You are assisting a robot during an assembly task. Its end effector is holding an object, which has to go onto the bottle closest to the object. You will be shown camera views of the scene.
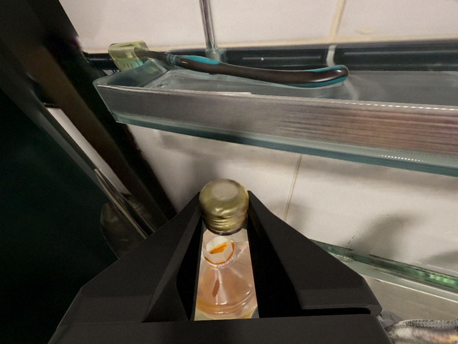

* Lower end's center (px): (224, 213)
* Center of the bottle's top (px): (215, 239)
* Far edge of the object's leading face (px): (219, 195)
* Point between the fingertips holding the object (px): (224, 198)
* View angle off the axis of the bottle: 26°
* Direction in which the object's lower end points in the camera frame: [-0.01, 0.69, 0.72]
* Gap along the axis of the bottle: 30 mm
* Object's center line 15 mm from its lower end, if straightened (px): (221, 199)
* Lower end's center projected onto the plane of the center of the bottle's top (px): (229, 235)

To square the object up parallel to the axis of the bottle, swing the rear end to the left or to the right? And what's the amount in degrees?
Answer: Left, 6°
